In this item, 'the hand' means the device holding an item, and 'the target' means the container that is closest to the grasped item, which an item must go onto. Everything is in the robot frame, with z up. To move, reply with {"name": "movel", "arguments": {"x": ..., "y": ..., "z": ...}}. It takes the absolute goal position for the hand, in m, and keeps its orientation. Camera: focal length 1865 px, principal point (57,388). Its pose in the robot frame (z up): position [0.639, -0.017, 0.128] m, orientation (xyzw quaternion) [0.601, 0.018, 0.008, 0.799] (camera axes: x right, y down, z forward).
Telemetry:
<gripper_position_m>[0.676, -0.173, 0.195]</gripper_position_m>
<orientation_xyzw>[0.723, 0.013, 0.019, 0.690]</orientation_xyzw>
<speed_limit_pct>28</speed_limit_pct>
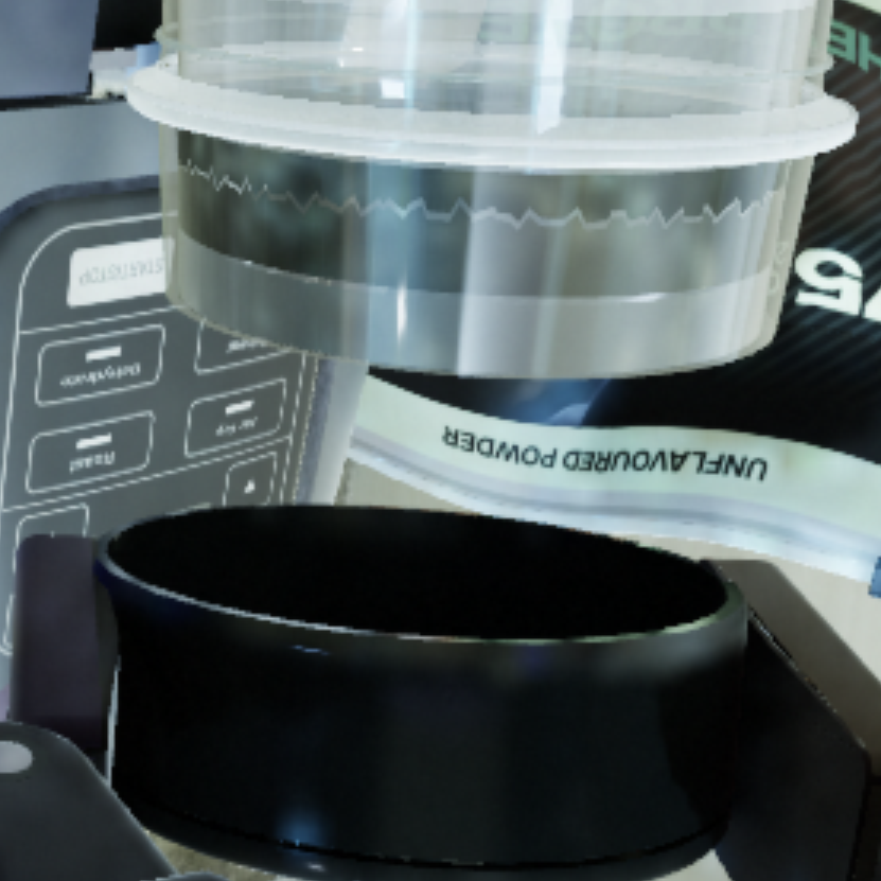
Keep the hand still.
{"name": "movel", "arguments": {"x": 0.676, "y": -0.173, "z": 0.195}}

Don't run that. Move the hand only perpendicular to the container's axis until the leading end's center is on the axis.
{"name": "movel", "arguments": {"x": 0.679, "y": -0.173, "z": 0.195}}
